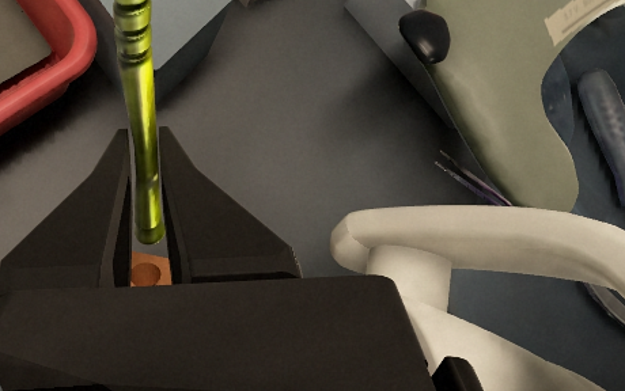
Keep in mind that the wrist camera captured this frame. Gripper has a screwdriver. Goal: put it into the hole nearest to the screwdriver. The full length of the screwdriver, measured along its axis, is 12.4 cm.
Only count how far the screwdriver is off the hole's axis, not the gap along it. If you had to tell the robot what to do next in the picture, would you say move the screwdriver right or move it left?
I'd say move it left.

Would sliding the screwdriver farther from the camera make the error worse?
No

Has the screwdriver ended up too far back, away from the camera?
No

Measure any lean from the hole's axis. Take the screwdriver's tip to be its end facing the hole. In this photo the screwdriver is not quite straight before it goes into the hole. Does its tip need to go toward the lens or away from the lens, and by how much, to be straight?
Toward the lens, 6°

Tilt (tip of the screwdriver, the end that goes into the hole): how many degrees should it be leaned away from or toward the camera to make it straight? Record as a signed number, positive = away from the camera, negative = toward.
-6°

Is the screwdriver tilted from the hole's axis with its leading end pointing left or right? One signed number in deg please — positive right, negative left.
0
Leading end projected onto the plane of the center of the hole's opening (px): x=152, y=277
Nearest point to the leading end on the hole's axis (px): x=141, y=231
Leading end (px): x=149, y=234
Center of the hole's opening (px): x=144, y=274
